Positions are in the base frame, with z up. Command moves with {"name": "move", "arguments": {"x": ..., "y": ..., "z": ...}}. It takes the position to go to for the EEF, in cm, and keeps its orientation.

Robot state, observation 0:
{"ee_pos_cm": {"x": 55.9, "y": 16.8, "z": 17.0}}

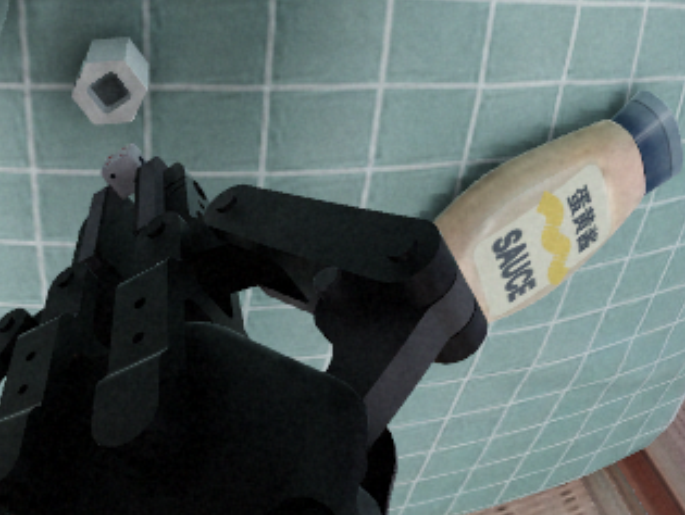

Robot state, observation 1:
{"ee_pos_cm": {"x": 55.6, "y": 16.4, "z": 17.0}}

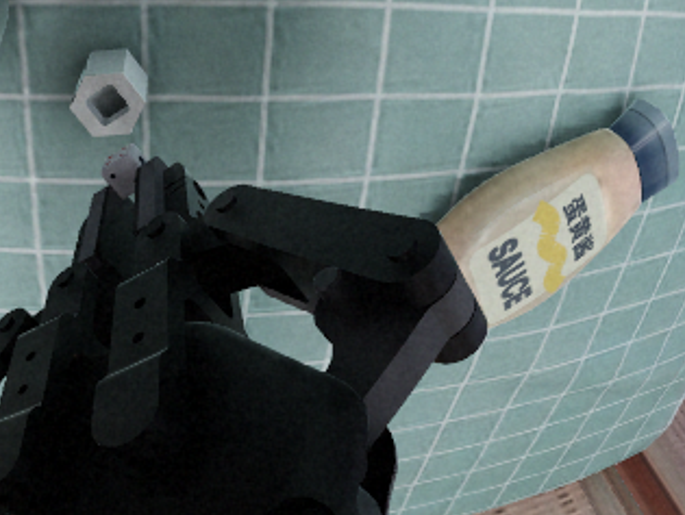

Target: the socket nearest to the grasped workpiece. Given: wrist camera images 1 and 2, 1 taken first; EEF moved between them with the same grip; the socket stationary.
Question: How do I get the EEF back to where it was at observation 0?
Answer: {"name": "move", "arguments": {"x": 55.9, "y": 16.8, "z": 17.0}}
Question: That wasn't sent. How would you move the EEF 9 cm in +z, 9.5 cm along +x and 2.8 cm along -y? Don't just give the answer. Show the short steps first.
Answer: Now at {"x": 55.6, "y": 16.4, "z": 17.0}
Move by {"x": 9.5, "y": -2.8, "z": 9.0}
x: 55.6 + 9.5 = 65.1
y: 16.4 - 2.8 = 13.6
z: 17.0 + 9.0 = 26.0
So: {"name": "move", "arguments": {"x": 65.1, "y": 13.6, "z": 26.0}}
